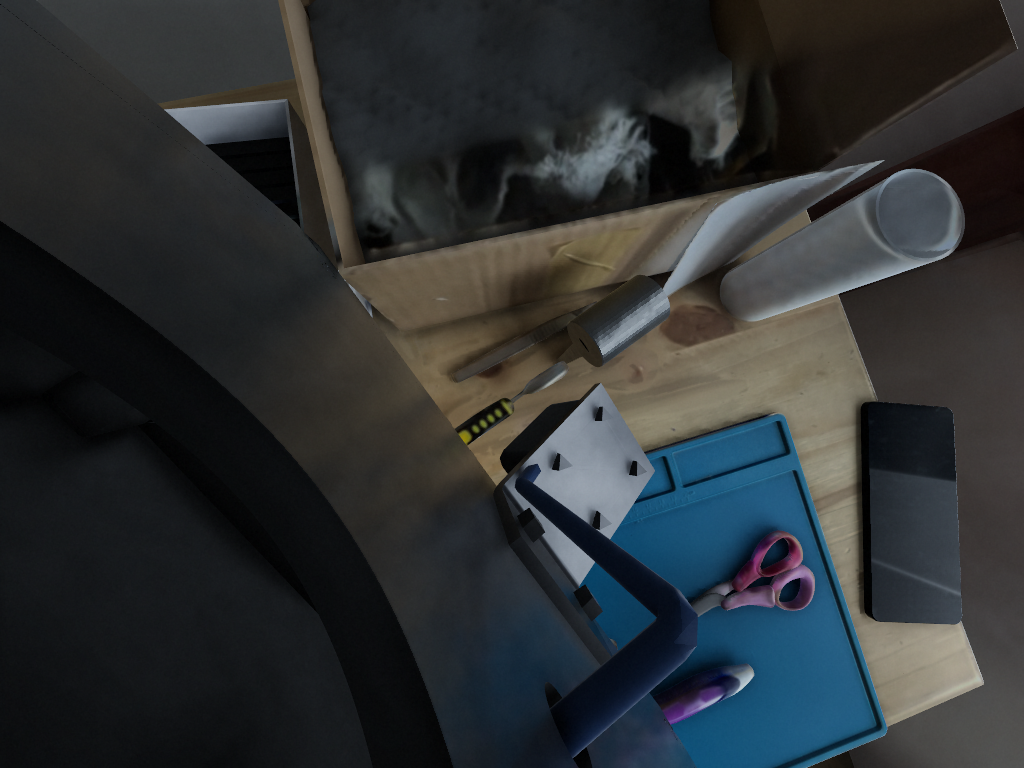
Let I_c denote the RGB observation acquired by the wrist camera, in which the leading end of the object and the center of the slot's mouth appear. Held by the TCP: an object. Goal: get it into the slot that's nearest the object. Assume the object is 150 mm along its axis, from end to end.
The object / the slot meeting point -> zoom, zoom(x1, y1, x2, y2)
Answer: zoom(540, 300, 670, 430)
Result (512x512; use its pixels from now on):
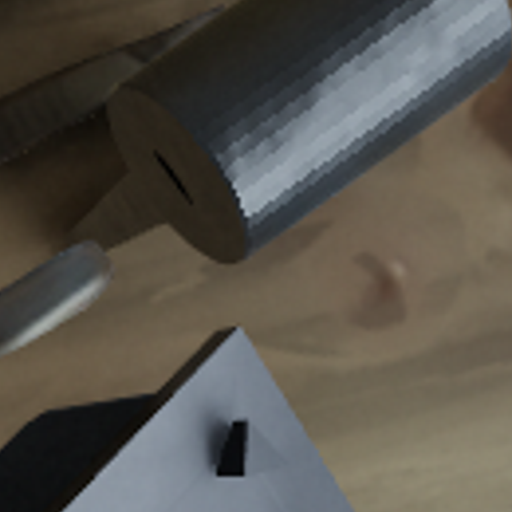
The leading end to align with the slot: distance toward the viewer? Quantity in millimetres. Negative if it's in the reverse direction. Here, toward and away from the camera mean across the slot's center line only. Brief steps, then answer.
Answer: Leading end at [107, 254], slot at [173, 177]
Gap along the axis ≈ 14.9 mm
Pushed straight in, it lands at [195, 191]
Its miss has a component of 9.5 px toward the viewer
Scale that way ≈ 2.57 px/mm
Offset = 9.5 / 2.57 = 3.7 mm
Final answer: -3.7
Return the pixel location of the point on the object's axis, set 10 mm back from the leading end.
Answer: [46, 297]
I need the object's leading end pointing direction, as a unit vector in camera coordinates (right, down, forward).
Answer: [0.82, -0.57, 0.10]
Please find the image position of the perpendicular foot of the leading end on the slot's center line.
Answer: [87, 239]
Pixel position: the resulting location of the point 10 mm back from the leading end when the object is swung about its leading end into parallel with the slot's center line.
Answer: [46, 297]
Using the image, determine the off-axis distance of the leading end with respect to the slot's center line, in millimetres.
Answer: 4.9
